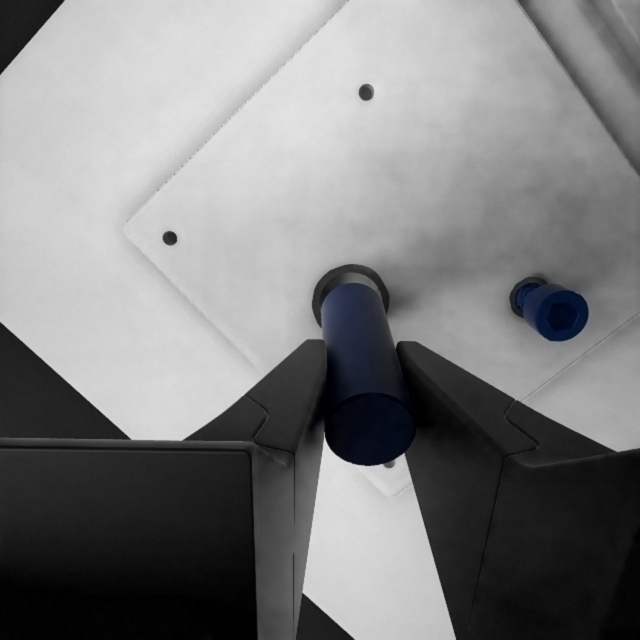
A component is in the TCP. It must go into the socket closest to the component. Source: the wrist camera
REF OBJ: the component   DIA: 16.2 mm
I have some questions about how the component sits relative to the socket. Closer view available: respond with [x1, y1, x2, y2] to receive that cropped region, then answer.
[250, 230, 480, 460]
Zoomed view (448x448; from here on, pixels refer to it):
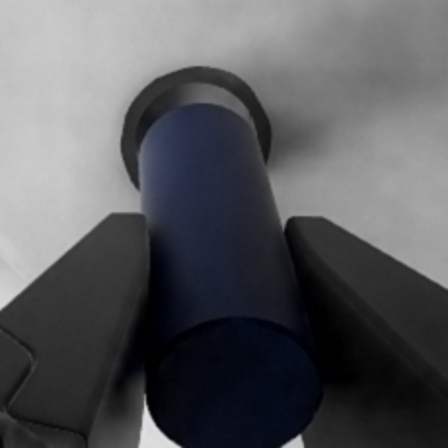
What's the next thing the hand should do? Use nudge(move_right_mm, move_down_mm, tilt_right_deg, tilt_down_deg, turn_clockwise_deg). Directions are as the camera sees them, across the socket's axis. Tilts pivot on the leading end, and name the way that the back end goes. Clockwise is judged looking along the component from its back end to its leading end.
nudge(-0.1, -0.2, 0, -10, 0)
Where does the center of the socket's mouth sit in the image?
(195, 142)
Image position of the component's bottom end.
(199, 157)
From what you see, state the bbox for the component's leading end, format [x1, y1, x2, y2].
[139, 101, 259, 210]
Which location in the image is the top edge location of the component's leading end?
(201, 101)
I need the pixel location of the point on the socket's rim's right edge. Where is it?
(257, 142)
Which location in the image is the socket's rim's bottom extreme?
(194, 201)
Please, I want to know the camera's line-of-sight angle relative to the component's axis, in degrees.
26°
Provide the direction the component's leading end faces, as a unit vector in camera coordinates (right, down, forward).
[-0.01, -0.45, 0.89]
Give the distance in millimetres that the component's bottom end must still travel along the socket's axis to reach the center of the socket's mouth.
Can't tell exactly when looking along the axis: about 2 to 17 mm. A look from the side would settle it.
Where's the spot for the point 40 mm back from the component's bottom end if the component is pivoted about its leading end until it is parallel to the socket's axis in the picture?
(226, 269)
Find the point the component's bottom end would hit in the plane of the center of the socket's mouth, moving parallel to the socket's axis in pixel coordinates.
(196, 144)
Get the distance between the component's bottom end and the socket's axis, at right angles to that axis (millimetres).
0.2 mm
